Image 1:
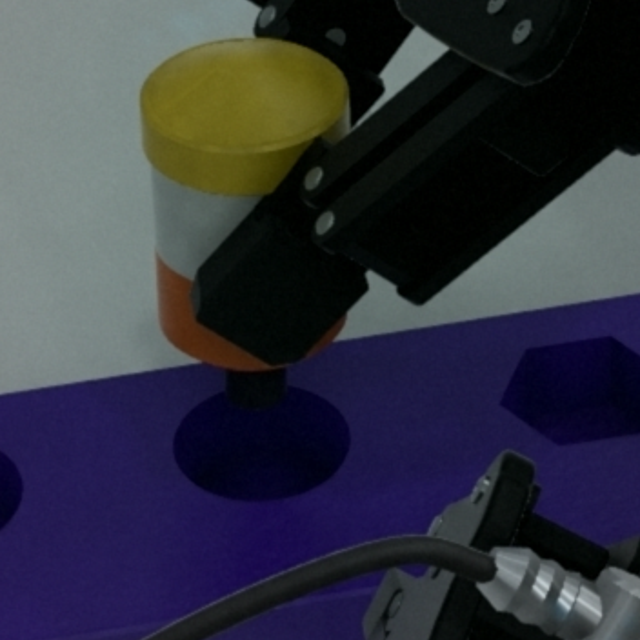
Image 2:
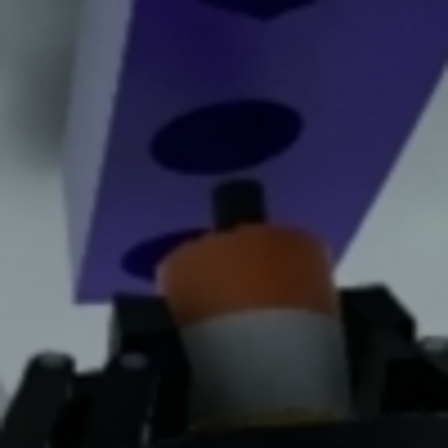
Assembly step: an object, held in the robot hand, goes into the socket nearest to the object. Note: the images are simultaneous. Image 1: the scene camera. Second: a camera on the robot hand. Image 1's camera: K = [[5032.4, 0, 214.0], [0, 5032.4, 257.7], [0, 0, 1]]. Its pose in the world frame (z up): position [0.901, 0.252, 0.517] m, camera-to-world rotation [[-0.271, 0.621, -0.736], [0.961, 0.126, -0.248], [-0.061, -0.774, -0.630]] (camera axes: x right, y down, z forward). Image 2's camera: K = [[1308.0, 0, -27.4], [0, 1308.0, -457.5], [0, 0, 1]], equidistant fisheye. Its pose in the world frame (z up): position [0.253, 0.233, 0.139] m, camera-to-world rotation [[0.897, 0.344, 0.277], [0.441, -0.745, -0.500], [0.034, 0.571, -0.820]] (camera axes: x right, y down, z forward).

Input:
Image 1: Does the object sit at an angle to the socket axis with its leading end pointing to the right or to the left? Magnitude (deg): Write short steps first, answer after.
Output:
Leading end at (256, 394)
50 mm back along its center line: (244, 103)
If it were straight, that would be at (235, 119)
The difference has a component of 9.7 px to the right
At about 7.24 px/mm, that's 9.7 / 7.24 = 1.3 mm
Its back end leans asin(1.3 / 50) = 1° that way, so its leading end points to the left
Answer: Left, 1°

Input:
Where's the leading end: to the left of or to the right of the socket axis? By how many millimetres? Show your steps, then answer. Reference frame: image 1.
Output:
Leading end at (256, 394), socket at (261, 441)
Gap along the axis ≈ 9.4 mm
Pushed straight in, it lands at (259, 443)
Its miss has a component of 1.9 px to the left
Scale that way ≈ 6.89 px/mm
Offset = 1.9 / 6.89 = 0.3 mm
Answer: Left, 0.3 mm

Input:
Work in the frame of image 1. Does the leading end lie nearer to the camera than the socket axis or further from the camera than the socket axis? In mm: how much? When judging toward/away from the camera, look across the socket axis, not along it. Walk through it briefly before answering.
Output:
Image 1: leading end at (256, 394), socket at (261, 441)
Image 2: leading end at (236, 189), socket at (226, 139)
Let g be the gap along the axis, d the offset away from image 1's camera, and s the offset to the right in image 1
s ≈ -0.3 mm
In image 1 it looks 6.9 mm out along the axis: 0.75 g + 0.66 d = 6.9
In image 2 it looks 8.5 mm out along the axis: 0.88 g - 0.17 d - 0.43 s = 8.5
Solving: g = 9.5 mm, d = -0.3 mm
Answer: Nearer, 0.3 mm

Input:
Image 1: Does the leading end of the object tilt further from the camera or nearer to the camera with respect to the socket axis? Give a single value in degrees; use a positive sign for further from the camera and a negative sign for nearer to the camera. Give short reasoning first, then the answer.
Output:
If it were straight, the object would be seen about 49° from end-on
It's seen about 54° from end-on
Its back end leans 54 - 49 = 5° further from the camera, so its leading end points nearer to the camera
Answer: -5
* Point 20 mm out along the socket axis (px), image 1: (253, 336)
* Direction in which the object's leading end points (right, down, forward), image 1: [0.04, 0.82, 0.57]
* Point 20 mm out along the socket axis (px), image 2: (245, 245)
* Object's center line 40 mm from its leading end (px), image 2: (258, 416)
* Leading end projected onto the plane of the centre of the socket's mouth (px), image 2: (228, 140)

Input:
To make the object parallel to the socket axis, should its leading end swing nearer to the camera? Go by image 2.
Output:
Yes

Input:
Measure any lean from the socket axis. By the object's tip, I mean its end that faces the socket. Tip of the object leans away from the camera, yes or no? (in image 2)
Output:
Yes
